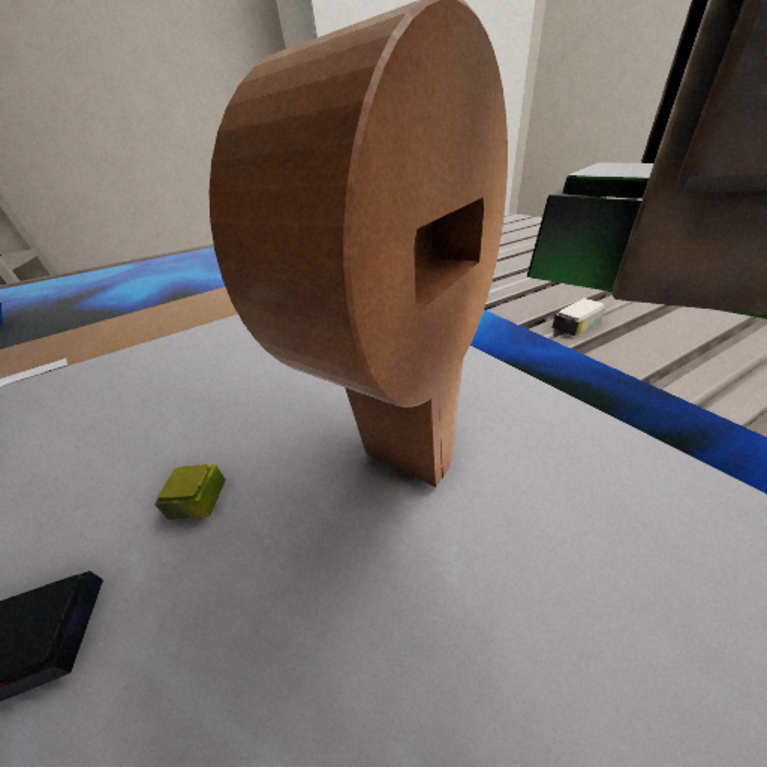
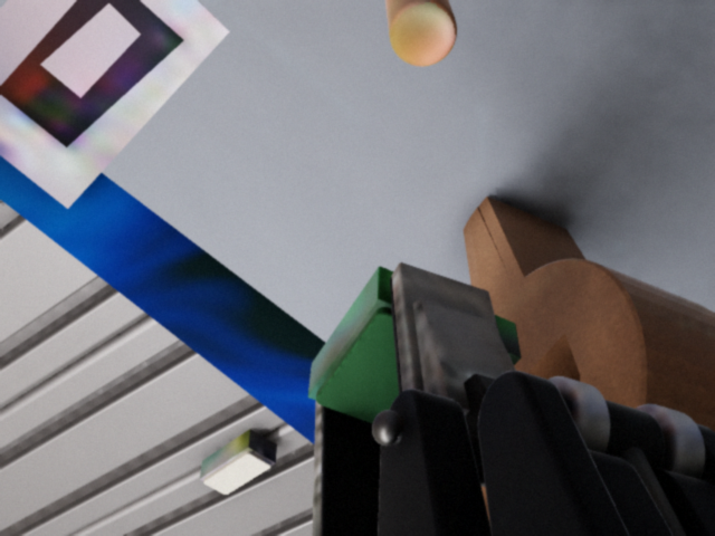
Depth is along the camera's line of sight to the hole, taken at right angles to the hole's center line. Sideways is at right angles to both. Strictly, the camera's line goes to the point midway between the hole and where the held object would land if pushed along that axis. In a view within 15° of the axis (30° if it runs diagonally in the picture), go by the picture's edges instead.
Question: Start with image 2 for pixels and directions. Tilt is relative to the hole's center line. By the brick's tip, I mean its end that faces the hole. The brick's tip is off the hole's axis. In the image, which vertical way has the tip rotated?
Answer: Down
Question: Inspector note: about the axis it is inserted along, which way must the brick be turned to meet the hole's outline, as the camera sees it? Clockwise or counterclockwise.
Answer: counterclockwise
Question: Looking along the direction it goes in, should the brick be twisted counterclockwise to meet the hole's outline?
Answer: Yes.
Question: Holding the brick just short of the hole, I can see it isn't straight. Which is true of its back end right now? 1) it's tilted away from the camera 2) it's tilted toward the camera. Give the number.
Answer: 1
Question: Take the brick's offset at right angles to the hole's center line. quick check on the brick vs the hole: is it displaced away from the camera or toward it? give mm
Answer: toward the camera, 12 mm
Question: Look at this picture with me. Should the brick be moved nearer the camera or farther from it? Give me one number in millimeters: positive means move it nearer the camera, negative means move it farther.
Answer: -12 mm
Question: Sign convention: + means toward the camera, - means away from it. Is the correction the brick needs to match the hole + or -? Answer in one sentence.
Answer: The correction is -.
